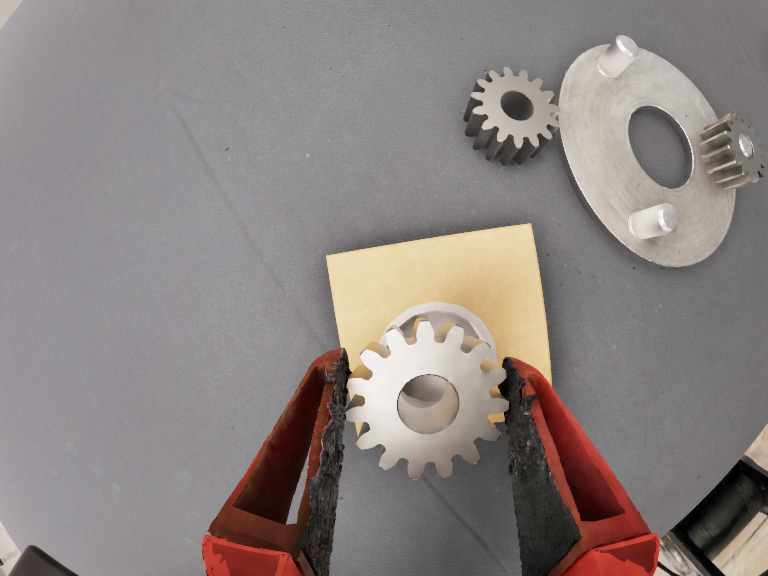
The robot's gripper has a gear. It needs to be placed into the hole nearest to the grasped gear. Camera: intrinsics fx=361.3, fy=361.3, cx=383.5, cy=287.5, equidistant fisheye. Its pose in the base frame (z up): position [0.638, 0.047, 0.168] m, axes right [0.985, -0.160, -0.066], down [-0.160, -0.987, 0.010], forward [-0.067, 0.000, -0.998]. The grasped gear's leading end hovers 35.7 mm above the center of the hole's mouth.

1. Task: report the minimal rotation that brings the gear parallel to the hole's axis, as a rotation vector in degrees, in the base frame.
[4, -2, 0]
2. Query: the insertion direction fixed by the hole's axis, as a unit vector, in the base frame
[0.00, 0.00, -1.00]
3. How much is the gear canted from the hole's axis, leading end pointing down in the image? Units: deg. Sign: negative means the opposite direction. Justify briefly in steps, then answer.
Leading end at (422, 385)
20 mm back along its center line: (426, 399)
If it were straight, that would be at (425, 405)
The difference has a component of 5.7 px up in the image
At about 3.56 px/mm, that's 5.7 / 3.56 = 1.6 mm
Its tail end leans asin(1.6 / 20) = 5° that way, so its leading end points down in the image
Answer: 5
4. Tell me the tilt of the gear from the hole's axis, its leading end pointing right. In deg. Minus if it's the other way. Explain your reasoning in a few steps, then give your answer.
Leading end at (422, 385)
20 mm back along its center line: (426, 399)
If it were straight, that would be at (425, 405)
The difference has a component of 1.3 px right
At about 3.81 px/mm, that's 1.3 / 3.81 = 0.3 mm
Its tail end leans asin(0.3 / 20) = 1° that way, so its leading end points left
Answer: -1
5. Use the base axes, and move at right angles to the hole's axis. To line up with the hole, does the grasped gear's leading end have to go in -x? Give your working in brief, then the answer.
Move right ≈ 7.3 mm, along [0.99, -0.16, 0.00]
Move down in the image ≈ 0.9 mm, along [-0.16, -0.99, 0.00]
x: 7.3 × 0.99 + 0.9 × -0.16 = 7.1 mm
Answer: No
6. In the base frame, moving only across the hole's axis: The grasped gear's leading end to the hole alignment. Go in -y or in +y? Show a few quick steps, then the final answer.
Move right ≈ 7.3 mm, along [0.99, -0.16, 0.00]
Move down in the image ≈ 0.9 mm, along [-0.16, -0.99, 0.00]
y: 7.3 × -0.16 + 0.9 × -0.99 = -2.1 mm
Answer: -y
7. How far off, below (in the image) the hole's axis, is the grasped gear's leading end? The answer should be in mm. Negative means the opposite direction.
-0.9
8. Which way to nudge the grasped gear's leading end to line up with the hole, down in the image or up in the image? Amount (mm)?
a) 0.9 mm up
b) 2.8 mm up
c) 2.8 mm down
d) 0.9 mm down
d
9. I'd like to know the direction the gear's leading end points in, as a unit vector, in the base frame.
[-0.03, -0.08, -1.00]
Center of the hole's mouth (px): (436, 363)
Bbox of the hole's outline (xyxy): [383, 310, 488, 413]
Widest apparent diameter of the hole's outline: 106 px
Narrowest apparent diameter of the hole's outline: 101 px
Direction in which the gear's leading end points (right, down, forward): [0.05, 0.07, 1.00]
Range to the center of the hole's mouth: 15.1 cm
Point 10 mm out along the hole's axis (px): (438, 369)
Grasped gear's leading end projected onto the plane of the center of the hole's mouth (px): (419, 361)
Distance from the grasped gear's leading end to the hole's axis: 7.4 mm
